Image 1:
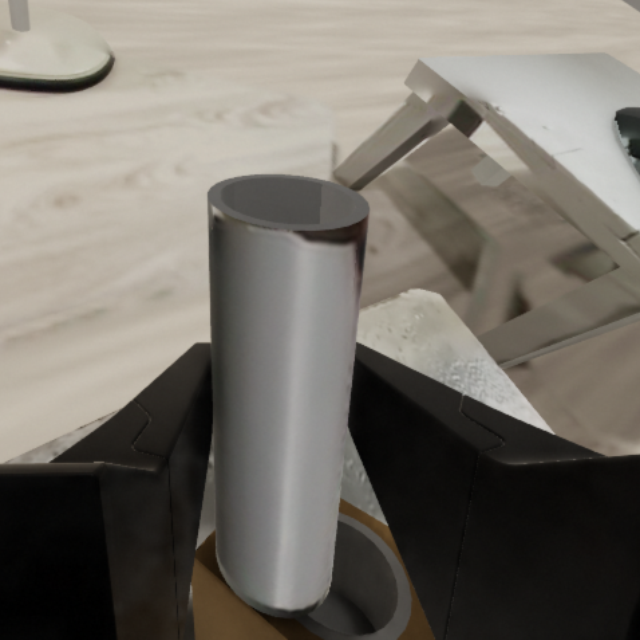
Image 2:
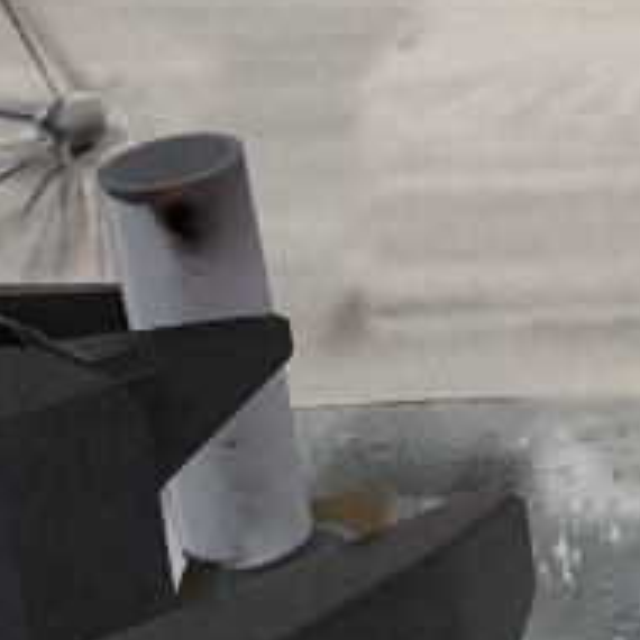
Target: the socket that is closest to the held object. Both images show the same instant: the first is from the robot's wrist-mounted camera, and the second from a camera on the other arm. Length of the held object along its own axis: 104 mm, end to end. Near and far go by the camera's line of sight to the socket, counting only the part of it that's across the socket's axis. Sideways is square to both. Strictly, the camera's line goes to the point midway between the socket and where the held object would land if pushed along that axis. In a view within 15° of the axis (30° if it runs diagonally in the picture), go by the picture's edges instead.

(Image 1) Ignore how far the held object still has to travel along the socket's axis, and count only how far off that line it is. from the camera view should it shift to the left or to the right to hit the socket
to the right
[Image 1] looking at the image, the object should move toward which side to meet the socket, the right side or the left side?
the right side
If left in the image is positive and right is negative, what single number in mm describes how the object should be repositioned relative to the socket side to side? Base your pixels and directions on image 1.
-17 mm
